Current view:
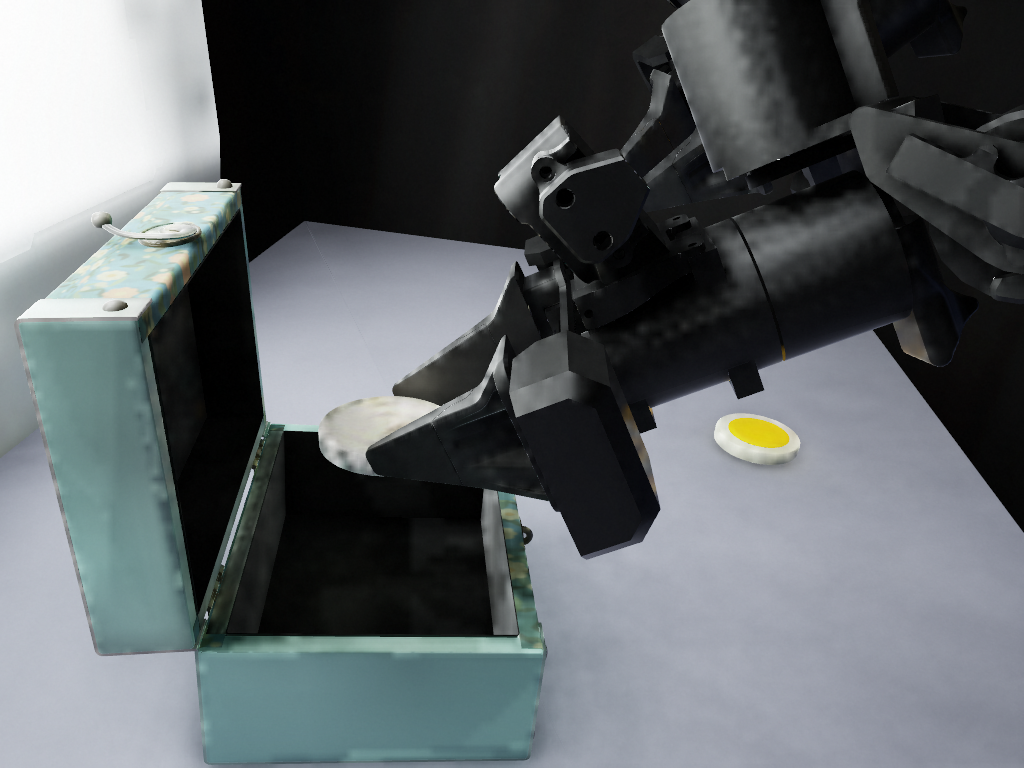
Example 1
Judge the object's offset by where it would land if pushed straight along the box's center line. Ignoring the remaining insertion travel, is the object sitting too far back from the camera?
Yes.
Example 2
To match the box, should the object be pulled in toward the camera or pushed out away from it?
Pulled in
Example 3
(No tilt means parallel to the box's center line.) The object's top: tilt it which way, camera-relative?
Toward the camera.
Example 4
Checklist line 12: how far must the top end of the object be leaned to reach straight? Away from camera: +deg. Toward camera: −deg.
-3°
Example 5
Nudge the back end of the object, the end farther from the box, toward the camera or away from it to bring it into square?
Toward the camera
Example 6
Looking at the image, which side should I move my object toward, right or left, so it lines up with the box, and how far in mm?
Left, 1 mm
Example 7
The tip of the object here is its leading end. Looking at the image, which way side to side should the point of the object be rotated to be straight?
Left
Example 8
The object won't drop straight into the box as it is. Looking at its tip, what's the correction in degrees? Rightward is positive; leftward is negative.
-2°
